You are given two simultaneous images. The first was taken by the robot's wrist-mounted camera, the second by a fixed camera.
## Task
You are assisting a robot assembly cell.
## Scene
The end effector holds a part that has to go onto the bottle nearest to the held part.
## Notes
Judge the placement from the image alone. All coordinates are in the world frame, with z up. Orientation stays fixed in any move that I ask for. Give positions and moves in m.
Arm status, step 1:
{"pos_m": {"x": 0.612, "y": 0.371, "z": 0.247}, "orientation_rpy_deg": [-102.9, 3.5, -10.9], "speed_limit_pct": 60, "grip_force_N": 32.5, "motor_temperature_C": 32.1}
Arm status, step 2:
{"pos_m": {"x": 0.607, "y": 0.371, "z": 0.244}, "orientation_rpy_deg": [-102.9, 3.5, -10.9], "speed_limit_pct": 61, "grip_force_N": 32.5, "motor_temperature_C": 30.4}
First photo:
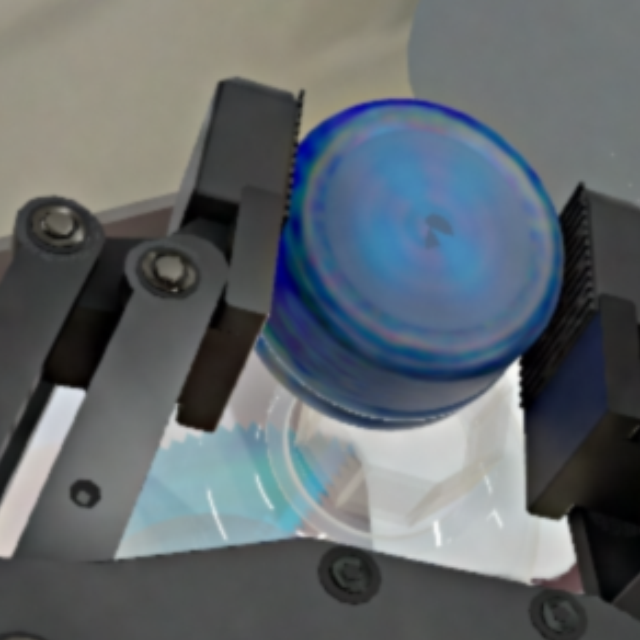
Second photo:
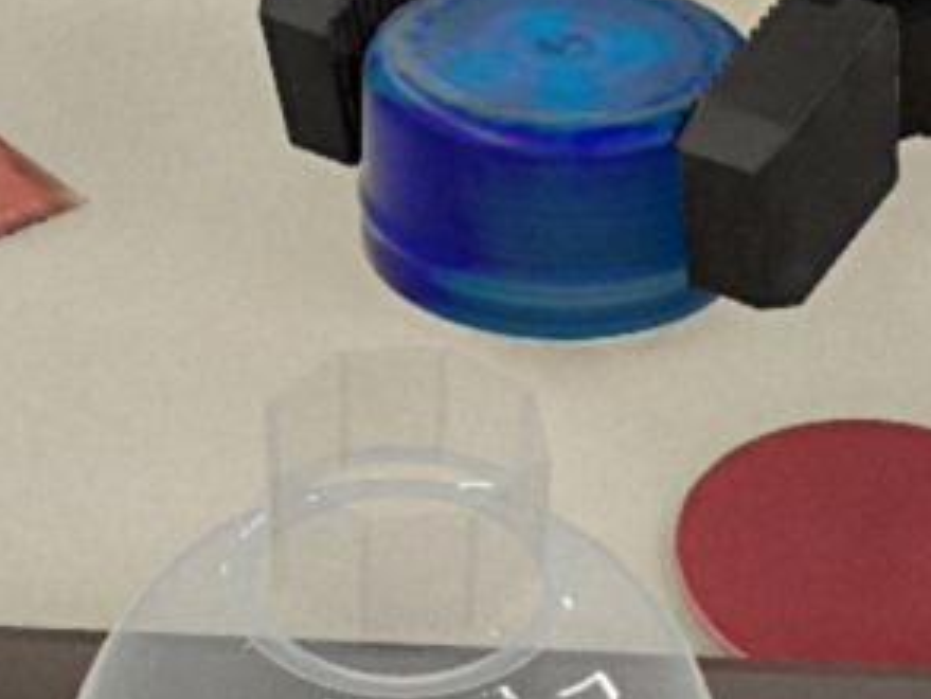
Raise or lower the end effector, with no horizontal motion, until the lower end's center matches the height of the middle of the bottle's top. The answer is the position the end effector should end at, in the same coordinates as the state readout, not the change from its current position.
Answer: {"x": 0.607, "y": 0.371, "z": 0.219}
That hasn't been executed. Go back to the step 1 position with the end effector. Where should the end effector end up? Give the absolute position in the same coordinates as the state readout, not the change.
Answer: {"x": 0.612, "y": 0.371, "z": 0.247}
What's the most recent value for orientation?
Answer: [-102.9, 3.5, -10.9]
